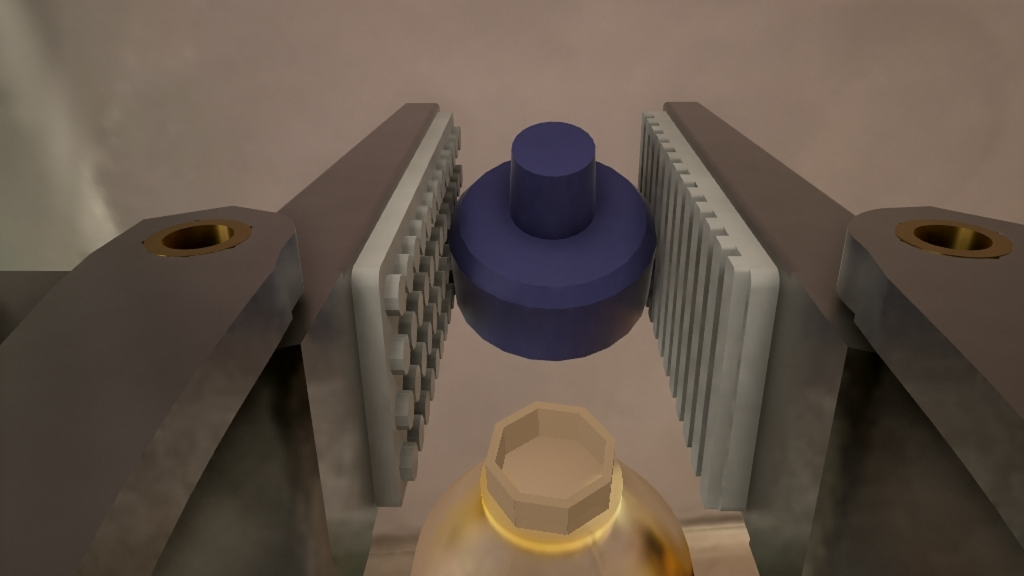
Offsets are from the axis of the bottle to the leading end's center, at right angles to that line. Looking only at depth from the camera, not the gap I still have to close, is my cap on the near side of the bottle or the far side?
It's on the far side.
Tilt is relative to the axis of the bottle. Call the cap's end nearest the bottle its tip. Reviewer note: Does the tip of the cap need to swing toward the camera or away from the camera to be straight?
The tip needs to swing 9.7° toward the camera.
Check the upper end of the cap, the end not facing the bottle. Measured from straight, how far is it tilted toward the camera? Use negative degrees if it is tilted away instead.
9.7°
